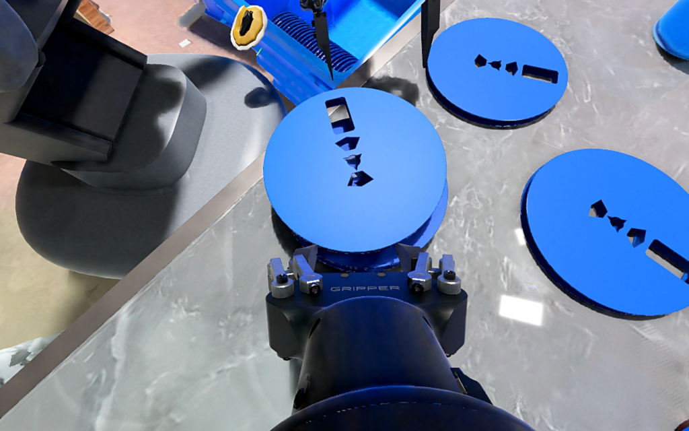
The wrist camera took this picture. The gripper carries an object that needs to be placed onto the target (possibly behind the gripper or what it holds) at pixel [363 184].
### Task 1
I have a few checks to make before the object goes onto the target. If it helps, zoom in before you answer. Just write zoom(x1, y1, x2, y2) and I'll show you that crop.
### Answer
zoom(180, 10, 490, 320)
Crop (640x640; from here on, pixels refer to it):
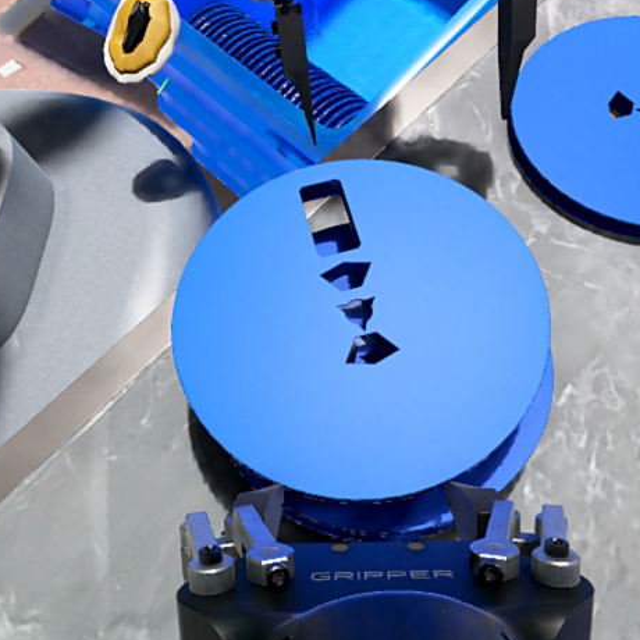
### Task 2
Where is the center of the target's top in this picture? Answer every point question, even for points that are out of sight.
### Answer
(379, 360)
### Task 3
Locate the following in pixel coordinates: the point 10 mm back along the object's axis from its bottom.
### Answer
(358, 313)
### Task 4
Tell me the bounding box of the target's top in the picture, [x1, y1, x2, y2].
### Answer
[209, 219, 553, 533]
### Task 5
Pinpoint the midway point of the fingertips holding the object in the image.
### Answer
(363, 485)
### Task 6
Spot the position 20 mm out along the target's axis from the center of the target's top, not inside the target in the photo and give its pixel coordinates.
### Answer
(381, 342)
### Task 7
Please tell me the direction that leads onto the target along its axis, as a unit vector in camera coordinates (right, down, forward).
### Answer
[0.04, 0.32, 0.95]
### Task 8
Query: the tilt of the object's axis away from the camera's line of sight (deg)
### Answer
28.1°
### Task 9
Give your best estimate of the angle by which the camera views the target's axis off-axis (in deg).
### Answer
25.7°
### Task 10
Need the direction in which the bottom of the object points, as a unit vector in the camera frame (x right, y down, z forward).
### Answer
[0.04, 0.29, 0.95]
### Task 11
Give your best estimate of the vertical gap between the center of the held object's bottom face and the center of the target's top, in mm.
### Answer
19.8 mm
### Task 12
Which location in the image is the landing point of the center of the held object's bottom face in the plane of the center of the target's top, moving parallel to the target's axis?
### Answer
(358, 342)
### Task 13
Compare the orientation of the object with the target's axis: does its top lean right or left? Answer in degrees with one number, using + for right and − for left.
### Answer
+0.2
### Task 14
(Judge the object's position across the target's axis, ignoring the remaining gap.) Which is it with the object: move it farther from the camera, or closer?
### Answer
Move it closer to the camera, 10.1 mm.
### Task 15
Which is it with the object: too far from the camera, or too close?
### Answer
Too far from the camera, 10.1 mm.
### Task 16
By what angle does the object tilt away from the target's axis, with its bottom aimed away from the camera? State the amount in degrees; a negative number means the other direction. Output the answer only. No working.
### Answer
+1.5
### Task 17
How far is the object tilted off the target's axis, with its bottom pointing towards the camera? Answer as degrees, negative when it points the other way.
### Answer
-1.5
